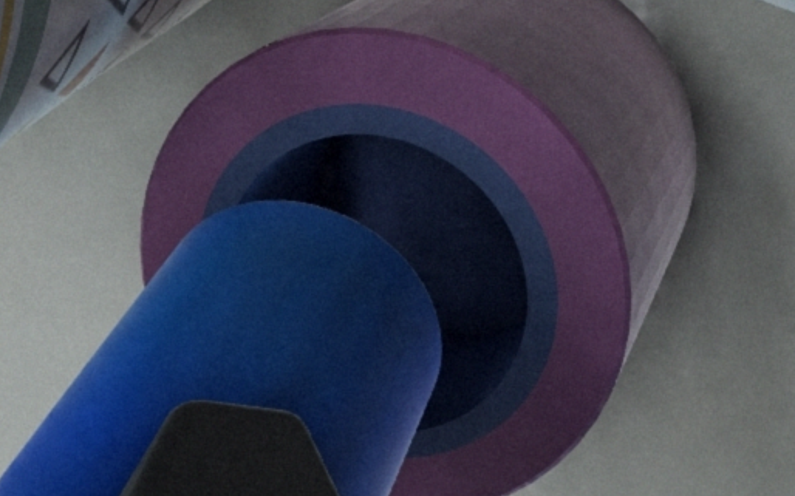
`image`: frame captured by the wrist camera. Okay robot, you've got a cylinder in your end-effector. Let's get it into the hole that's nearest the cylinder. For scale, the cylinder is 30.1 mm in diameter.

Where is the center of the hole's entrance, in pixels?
[370, 289]
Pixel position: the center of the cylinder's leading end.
[300, 327]
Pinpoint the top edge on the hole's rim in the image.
[371, 132]
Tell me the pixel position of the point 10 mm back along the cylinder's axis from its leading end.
[269, 381]
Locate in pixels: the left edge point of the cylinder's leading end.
[164, 313]
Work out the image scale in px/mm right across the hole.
8.5
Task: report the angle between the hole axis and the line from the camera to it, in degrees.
28°
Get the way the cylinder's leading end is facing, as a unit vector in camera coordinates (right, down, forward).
[0.27, -0.55, 0.79]
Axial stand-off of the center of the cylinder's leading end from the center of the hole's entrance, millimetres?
17.2 mm
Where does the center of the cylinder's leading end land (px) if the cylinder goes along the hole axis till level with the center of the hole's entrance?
[354, 272]
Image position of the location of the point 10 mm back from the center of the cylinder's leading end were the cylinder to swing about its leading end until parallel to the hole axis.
[262, 365]
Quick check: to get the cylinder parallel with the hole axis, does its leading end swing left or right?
Right
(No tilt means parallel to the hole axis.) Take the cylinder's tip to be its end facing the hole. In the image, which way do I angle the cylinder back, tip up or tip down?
Tip down
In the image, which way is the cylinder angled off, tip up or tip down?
Tip up
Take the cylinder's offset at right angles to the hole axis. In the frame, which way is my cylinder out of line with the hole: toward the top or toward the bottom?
top
